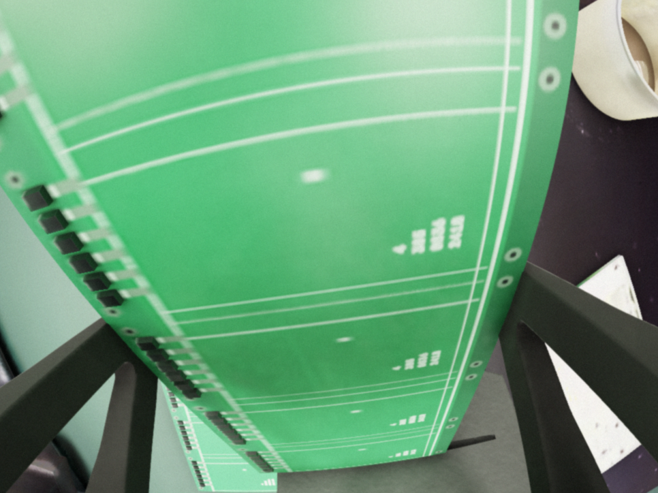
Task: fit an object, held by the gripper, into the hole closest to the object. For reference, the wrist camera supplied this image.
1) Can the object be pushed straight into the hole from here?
Not yet. Swing the object's rear end 9° to the far side, pivoting on its leading end. Shift the object 22 mm right and 5 mm to the far side. Then push it straight in.

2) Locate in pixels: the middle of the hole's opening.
(404, 452)

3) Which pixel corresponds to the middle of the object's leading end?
(351, 465)

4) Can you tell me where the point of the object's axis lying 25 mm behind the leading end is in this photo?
(347, 449)

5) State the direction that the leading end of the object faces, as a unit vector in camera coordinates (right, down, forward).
[0.18, 0.63, 0.76]

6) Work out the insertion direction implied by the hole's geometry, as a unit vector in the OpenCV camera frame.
[0.17, 0.74, 0.65]

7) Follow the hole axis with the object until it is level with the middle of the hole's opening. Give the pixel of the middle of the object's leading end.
(352, 466)

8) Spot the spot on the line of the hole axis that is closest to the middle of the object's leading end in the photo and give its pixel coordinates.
(404, 451)
